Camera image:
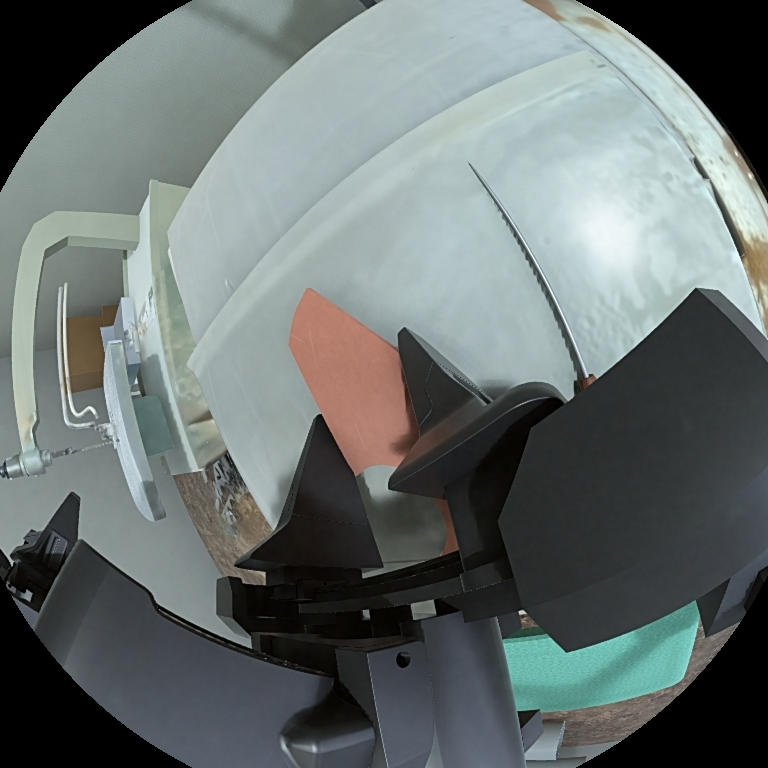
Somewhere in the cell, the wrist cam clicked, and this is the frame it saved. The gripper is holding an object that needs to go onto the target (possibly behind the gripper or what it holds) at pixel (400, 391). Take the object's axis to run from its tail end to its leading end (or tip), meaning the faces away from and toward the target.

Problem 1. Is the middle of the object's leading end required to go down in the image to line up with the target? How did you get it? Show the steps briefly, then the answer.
Leading end at (420, 478), target at (400, 391)
Gap along the axis ≈ 21.3 mm
Pushed straight on, it lands at (436, 456)
Its miss has a component of 58.4 px down in the image
Scale that way ≈ 1.96 px/mm
Offset = 58.4 / 1.96 = 29.8 mm
Answer: No
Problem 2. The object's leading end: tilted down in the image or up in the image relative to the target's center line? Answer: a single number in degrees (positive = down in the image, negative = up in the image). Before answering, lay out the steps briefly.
Leading end at (420, 478)
10 mm back along its center line: (411, 491)
If it were straight, that would be at (411, 491)
The difference has a component of 0.3 px down in the image
At about 2.03 px/mm, that's 0.3 / 2.03 = 0.1 mm
Its tail end leans asin(0.1 / 10) = 1° that way, so its leading end points up in the image
Answer: -1
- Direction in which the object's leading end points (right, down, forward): [0.46, -0.25, 0.85]
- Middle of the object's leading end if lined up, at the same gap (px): (378, 405)
